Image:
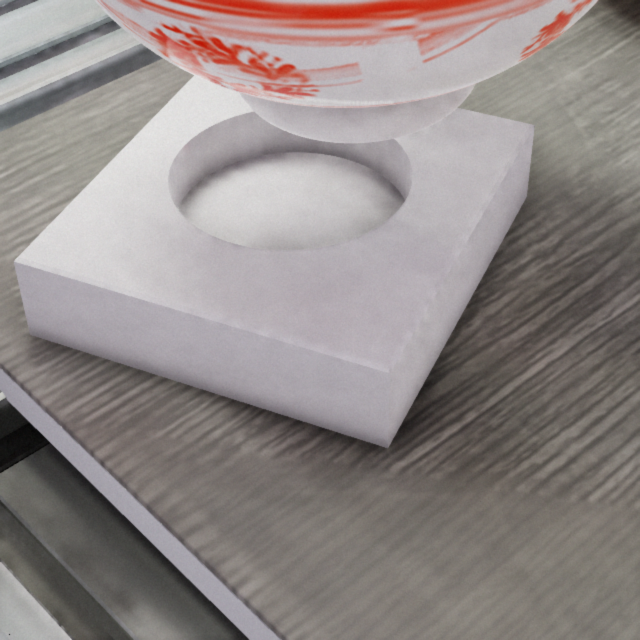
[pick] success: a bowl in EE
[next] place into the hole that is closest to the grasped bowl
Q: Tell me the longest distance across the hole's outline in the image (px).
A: 244
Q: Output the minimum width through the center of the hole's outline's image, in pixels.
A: 142
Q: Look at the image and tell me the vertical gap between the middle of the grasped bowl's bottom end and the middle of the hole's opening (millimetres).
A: 30.9
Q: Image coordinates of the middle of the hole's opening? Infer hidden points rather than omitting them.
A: (290, 173)
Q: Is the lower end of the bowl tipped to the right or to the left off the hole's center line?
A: Right
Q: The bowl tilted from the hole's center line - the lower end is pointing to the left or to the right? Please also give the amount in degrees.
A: 2° right
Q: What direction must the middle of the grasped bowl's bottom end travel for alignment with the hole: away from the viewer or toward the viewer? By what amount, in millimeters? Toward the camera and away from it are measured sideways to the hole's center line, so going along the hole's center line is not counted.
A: 8.1 mm away
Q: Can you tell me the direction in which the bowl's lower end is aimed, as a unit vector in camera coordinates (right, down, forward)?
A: [0.04, 0.68, 0.73]
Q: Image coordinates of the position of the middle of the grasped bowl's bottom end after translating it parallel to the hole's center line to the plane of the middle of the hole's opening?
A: (355, 194)
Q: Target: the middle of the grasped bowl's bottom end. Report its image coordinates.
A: (355, 68)
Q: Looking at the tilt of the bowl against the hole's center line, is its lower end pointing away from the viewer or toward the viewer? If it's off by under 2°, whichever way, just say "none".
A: Away
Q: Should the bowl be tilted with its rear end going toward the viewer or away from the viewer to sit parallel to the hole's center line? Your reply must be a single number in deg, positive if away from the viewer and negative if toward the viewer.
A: 5
